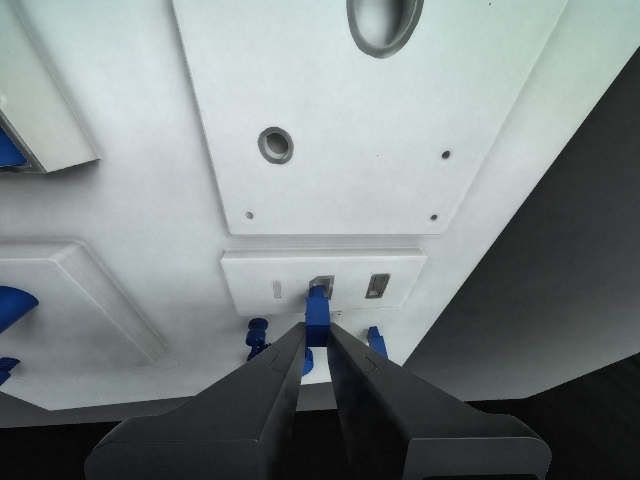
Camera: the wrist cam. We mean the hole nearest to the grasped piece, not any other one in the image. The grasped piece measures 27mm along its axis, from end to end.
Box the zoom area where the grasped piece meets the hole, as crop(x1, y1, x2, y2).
crop(260, 260, 370, 370)
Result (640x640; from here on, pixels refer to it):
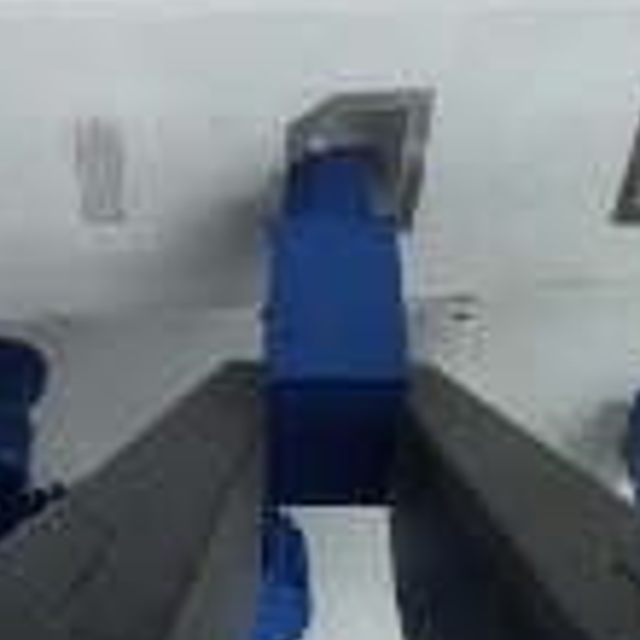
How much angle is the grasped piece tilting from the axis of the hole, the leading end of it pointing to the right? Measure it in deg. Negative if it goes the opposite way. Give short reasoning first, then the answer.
Leading end at (324, 205)
20 mm back along its center line: (329, 376)
If it were straight, that would be at (343, 379)
The difference has a component of 14.1 px to the left
At about 10.72 px/mm, that's 14.1 / 10.72 = 1.3 mm
Its back end leans asin(1.3 / 20) = 4° that way, so its leading end points to the right
So: 4
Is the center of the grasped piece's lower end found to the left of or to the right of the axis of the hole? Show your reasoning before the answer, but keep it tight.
Leading end at (324, 205), hole at (355, 168)
Gap along the axis ≈ 1.5 mm
Pushed straight in, it lands at (323, 194)
Its miss has a component of 34.6 px to the left
Scale that way ≈ 9.2 px/mm
Offset = 34.6 / 9.2 = 3.8 mm
So: left
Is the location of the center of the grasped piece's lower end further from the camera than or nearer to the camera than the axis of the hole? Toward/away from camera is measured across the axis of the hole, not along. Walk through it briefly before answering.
Leading end at (324, 205), hole at (355, 168)
Gap along the axis ≈ 1.5 mm
Pushed straight in, it lands at (323, 194)
Its miss has a component of 20.8 px further from the camera
Scale that way ≈ 6.0 px/mm
Offset = 20.8 / 6.0 = 3.5 mm
So: further
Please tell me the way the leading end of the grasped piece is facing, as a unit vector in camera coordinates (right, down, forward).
[-0.04, -0.55, 0.83]
